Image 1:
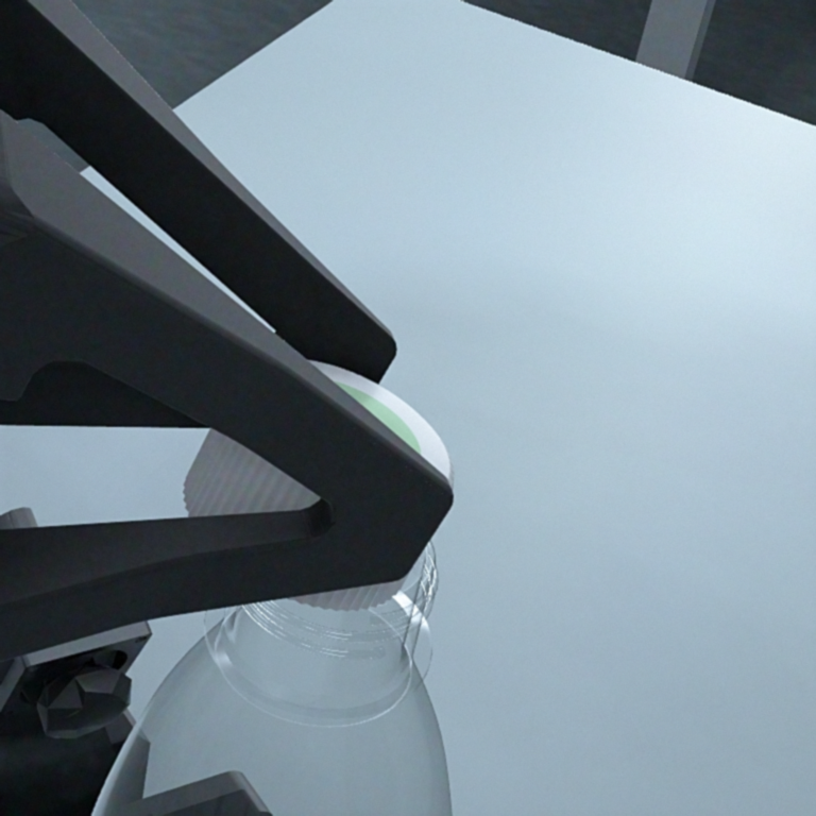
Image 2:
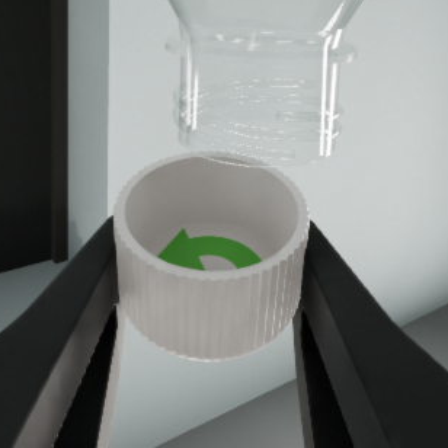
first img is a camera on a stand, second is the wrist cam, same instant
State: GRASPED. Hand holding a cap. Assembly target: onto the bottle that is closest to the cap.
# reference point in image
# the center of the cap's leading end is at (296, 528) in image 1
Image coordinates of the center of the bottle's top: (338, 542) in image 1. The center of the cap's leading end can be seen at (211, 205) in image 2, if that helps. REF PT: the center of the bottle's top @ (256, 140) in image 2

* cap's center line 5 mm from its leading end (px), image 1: (311, 499)
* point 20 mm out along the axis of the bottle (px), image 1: (363, 424)
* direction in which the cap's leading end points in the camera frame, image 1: [-0.42, 0.78, 0.46]
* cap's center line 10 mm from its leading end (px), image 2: (210, 254)
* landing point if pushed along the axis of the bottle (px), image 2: (213, 156)
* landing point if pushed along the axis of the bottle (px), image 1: (286, 577)
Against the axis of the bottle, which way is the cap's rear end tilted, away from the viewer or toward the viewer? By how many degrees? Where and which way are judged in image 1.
4.7° away
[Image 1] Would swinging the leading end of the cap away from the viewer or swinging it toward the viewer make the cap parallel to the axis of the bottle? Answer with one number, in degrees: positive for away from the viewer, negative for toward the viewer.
+4.7
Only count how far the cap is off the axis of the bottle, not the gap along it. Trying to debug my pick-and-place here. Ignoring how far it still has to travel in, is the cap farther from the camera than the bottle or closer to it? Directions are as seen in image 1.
Closer
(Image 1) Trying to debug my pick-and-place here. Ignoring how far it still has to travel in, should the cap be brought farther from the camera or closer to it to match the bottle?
Farther
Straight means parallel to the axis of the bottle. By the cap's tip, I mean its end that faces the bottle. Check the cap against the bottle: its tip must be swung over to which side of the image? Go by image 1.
Right
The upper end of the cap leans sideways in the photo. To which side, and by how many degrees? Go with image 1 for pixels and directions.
Right, 13.8°
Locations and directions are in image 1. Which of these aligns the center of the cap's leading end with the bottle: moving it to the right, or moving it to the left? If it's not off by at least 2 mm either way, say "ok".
right
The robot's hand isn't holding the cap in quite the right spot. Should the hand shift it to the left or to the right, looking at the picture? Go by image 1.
It should shift it to the right.
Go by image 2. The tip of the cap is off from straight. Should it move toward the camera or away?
away
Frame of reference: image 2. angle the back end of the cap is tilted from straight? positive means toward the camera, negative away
-14.5°
